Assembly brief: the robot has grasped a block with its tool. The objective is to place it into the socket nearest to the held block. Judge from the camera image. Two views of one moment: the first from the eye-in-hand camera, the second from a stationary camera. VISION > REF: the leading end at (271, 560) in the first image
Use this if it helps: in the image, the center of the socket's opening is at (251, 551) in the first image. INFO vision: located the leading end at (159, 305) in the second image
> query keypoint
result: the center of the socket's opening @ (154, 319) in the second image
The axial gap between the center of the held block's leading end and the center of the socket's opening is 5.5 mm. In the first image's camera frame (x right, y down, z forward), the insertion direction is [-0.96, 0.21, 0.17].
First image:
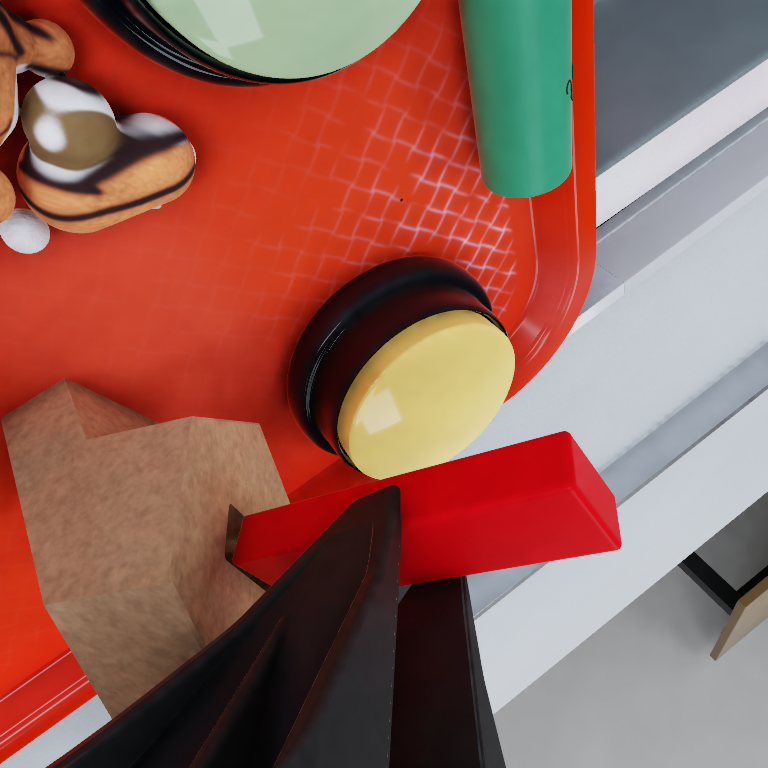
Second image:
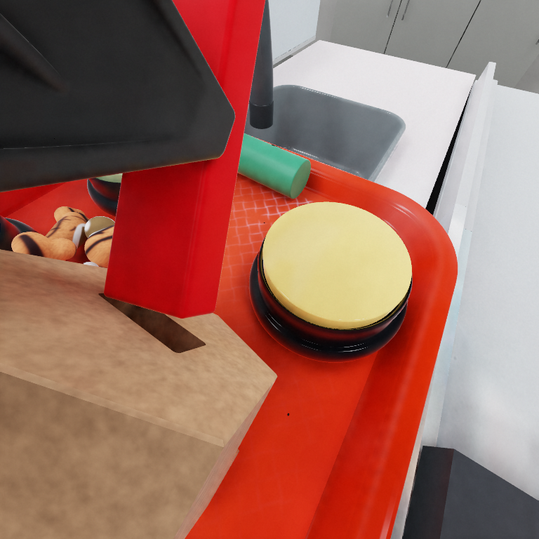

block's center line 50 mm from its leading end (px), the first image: (429, 527)
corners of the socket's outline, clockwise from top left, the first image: (229, 502), (274, 545), (272, 596), (224, 558)
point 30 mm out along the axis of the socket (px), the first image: (355, 532)
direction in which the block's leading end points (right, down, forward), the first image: [-0.83, 0.29, 0.48]
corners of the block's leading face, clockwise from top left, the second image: (100, 296), (143, 294), (216, 313), (181, 320)
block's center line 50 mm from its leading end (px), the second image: (188, 126)
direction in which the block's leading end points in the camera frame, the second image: [-0.16, 0.99, 0.01]
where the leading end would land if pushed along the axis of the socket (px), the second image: (149, 322)
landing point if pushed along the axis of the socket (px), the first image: (253, 563)

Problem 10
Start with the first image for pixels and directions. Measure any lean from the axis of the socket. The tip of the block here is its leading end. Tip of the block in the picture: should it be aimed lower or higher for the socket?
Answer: higher

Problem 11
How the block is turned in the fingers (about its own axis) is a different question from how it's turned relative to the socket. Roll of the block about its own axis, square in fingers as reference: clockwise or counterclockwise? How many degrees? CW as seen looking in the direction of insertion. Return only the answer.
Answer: counterclockwise, 10°

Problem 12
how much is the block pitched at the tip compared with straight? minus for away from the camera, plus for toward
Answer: -20°

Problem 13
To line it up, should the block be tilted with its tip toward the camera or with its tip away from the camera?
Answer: Tilt it 20° with its tip toward the camera.

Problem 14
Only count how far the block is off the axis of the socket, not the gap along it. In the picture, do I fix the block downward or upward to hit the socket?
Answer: Fix it upward in the picture.

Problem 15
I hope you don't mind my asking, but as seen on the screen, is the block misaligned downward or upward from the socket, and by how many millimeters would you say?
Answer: Downward, 3.4 mm

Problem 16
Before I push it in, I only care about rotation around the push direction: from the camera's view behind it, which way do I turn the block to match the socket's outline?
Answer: Counterclockwise

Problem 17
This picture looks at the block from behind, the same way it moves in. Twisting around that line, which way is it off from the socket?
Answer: Clockwise.

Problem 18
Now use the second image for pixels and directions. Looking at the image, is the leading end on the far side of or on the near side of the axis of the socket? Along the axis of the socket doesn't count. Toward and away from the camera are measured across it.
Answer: near side

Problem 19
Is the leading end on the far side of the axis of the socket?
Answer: no
